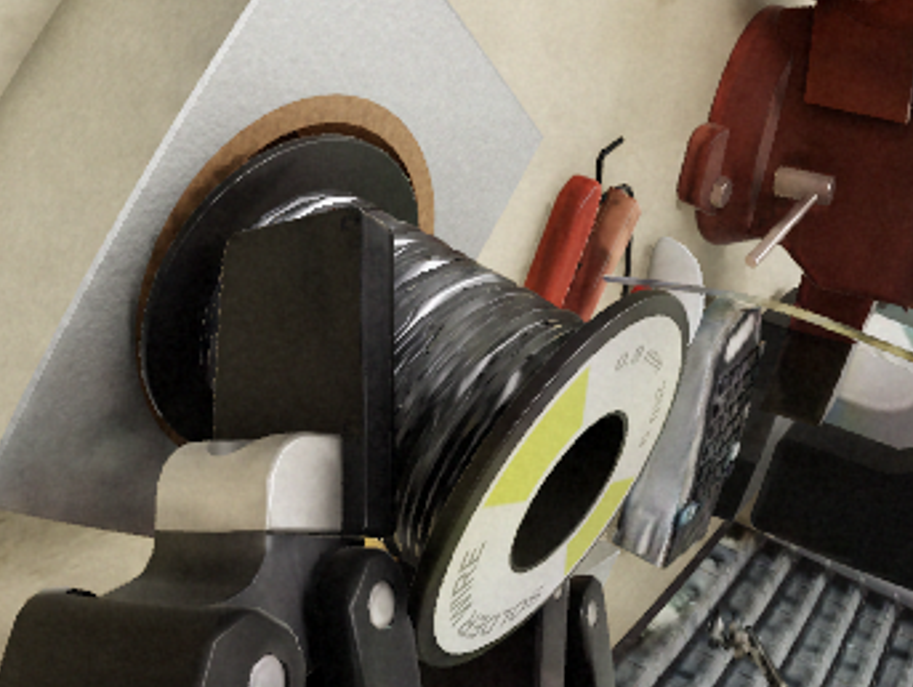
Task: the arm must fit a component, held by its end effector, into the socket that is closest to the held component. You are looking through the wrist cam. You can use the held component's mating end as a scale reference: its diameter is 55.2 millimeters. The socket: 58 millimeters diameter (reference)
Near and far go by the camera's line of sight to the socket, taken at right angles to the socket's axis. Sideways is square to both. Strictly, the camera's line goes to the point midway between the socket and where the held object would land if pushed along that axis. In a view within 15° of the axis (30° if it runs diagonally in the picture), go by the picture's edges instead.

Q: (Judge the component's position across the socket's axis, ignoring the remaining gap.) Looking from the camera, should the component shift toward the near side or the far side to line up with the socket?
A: Far side
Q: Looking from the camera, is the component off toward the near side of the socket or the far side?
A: Near side
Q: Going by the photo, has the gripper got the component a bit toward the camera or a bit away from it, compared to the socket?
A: A bit toward the camera, 7.2 mm.
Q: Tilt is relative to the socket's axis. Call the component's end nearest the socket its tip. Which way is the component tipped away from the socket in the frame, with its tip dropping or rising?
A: rising
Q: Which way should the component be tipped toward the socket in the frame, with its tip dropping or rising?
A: dropping
